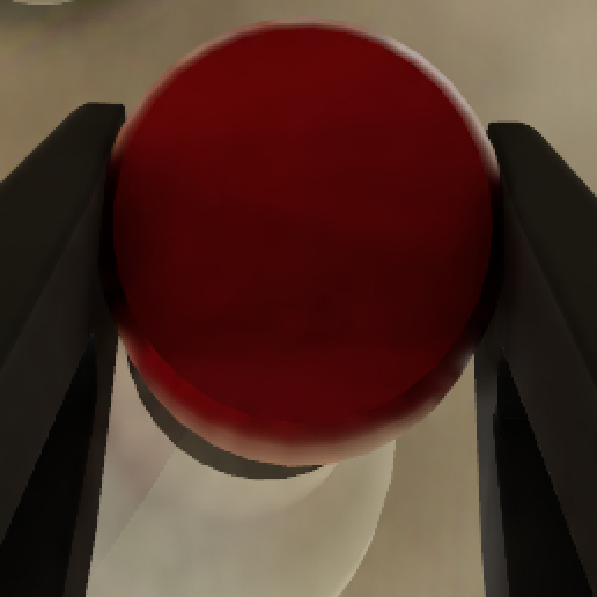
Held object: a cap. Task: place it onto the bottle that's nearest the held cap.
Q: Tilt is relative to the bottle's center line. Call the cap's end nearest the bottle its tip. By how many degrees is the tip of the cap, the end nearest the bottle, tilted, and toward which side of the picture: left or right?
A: 8.1° to the right
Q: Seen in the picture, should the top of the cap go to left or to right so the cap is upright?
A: right
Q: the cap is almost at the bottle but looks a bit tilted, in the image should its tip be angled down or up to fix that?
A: its tip should be angled down.
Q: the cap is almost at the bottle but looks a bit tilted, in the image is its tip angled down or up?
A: its tip is angled up.
